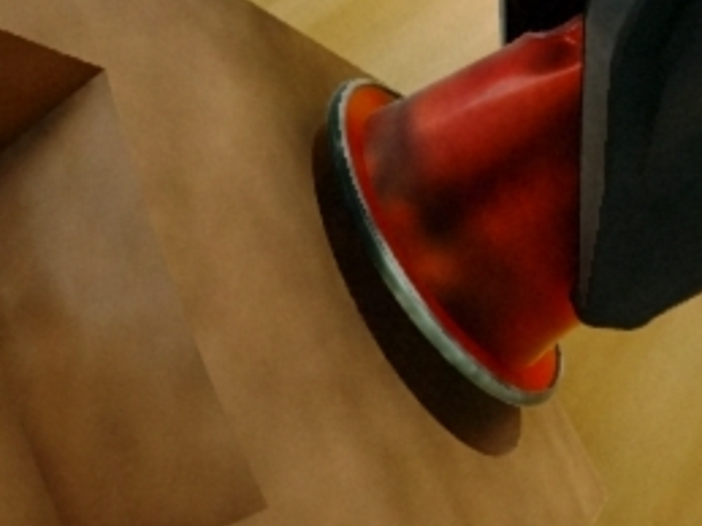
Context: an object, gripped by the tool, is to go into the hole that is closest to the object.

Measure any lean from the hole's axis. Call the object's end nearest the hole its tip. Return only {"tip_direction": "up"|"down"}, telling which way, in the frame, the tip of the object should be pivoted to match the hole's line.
{"tip_direction": "up"}
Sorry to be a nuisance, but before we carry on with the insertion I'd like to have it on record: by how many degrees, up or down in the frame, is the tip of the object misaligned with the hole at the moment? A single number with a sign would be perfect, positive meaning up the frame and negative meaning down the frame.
-4°
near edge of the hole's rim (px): (363, 320)
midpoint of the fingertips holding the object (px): (556, 200)
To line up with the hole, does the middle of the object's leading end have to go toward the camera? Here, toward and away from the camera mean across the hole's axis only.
no
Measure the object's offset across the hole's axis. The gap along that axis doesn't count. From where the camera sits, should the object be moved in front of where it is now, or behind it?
behind
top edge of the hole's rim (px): (339, 115)
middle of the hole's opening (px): (425, 282)
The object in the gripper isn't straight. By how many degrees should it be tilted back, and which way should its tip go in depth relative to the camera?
4°, tip toward the camera
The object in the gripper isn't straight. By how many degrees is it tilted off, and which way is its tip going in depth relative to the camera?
4°, tip away from the camera
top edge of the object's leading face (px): (352, 84)
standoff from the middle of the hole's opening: 4.6 mm
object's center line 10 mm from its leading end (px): (528, 189)
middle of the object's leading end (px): (446, 242)
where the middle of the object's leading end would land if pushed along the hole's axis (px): (408, 262)
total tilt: 6°
